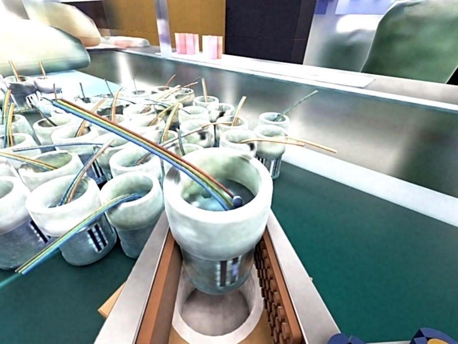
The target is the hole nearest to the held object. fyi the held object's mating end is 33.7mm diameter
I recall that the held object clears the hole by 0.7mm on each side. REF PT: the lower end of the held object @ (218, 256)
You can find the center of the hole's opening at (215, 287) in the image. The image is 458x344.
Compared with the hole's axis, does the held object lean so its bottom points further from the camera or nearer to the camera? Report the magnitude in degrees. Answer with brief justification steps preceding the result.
If it were straight, the held object would be seen about 32° from end-on
It's seen about 27° from end-on
Its back end leans 32 - 27 = 5° nearer to the camera, so its bottom points further from the camera
Answer: 5° further
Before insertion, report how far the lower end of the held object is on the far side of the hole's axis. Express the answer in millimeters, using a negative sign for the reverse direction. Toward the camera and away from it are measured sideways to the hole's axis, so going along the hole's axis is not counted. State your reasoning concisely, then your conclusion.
Bottom at (218, 256), hole at (215, 287)
Gap along the axis ≈ 3.5 mm
Pushed straight in, it lands at (218, 261)
Its miss has a component of 26.6 px further from the camera
Scale that way ≈ 2.08 px/mm
Offset = 26.6 / 2.08 = 12.8 mm
Answer: 12.8
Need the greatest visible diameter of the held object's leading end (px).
70
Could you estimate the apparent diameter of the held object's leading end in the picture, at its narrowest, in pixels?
68
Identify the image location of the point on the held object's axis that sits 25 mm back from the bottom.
(218, 226)
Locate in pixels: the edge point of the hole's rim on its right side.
(255, 287)
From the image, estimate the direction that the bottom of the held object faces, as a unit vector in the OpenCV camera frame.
[-0.04, 0.76, 0.65]
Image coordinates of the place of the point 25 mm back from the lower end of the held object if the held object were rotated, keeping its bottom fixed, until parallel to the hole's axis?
(218, 222)
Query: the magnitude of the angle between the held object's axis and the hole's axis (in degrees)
5
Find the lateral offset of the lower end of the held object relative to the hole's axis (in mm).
12.8
